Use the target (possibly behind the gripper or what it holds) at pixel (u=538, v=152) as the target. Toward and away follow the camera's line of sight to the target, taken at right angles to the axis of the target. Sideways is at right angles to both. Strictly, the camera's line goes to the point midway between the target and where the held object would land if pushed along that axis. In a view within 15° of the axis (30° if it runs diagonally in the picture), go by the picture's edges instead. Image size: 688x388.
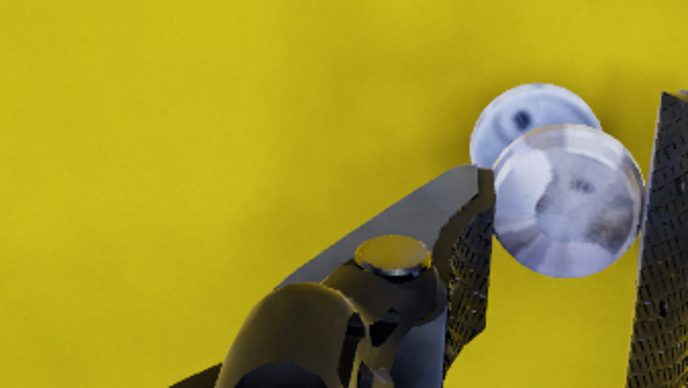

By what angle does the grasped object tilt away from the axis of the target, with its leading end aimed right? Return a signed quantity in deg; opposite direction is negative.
10

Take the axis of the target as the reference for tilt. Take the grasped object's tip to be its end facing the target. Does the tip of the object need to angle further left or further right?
Further left

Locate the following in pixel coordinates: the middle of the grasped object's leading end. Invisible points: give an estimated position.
(565, 195)

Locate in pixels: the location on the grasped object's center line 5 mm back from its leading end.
(565, 209)

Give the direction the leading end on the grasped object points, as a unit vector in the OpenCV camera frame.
[0.03, -0.31, 0.95]

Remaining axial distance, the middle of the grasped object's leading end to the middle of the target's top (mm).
26 mm

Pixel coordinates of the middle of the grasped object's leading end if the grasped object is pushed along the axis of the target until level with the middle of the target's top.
(544, 147)

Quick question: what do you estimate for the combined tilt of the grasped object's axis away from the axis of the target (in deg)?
10
